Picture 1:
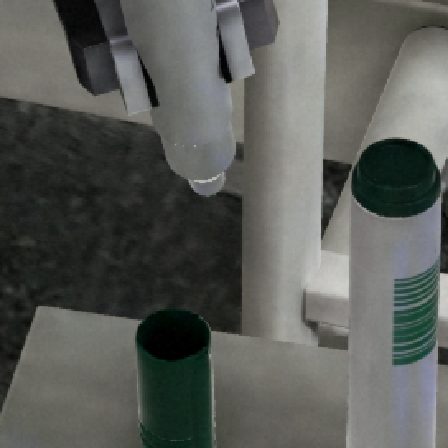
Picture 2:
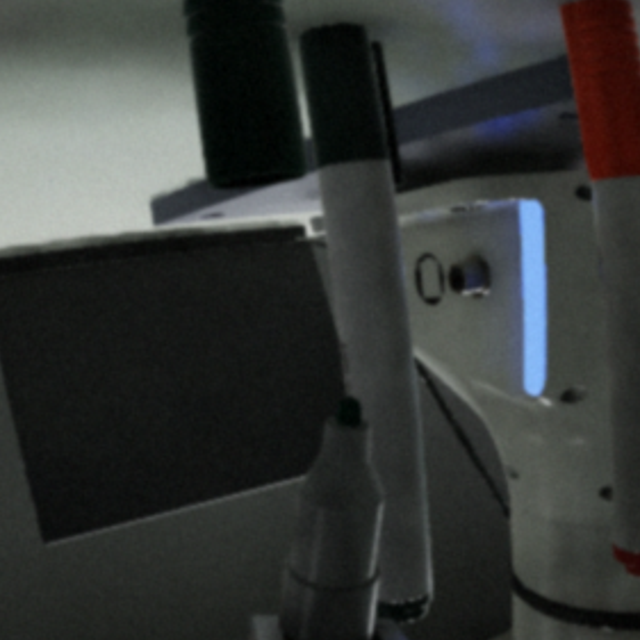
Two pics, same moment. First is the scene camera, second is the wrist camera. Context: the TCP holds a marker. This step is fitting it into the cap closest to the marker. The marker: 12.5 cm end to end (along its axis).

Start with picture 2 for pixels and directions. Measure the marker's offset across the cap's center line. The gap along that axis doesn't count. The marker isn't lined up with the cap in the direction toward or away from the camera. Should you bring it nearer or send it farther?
Farther
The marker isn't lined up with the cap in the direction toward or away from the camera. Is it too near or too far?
Too near
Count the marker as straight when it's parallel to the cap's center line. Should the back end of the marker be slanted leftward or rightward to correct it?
It should be slanted rightward.
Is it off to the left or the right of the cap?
right
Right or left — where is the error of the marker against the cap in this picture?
Right
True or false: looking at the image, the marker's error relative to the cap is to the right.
True
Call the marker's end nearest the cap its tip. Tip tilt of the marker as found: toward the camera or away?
As found, the tip is tilted 10.8° toward the camera.
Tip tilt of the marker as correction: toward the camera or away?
As correction, the tip should be tilted 10.8° away from the camera.
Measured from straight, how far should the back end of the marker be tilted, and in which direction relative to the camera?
10.8°, toward the camera
